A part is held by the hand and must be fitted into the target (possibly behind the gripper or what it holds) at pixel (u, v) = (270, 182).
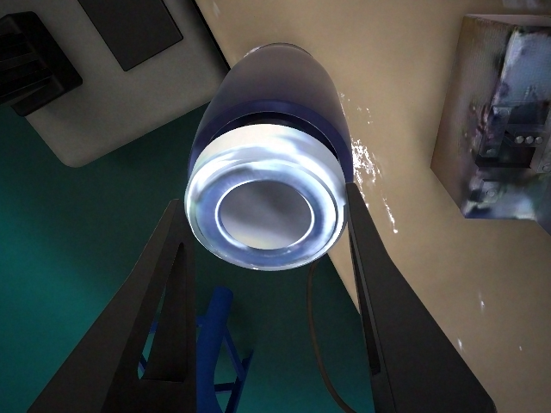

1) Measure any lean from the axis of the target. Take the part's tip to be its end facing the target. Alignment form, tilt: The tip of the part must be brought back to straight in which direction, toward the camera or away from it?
The tip must be brought back 10° away from the camera.
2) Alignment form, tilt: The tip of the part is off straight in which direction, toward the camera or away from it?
The tip is off straight by 10° toward the camera.
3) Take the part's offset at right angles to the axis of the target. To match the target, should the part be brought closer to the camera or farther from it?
Farther
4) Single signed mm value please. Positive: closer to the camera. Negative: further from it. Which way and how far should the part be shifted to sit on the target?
-4
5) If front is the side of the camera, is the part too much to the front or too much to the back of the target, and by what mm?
Too much to the front, 4 mm.
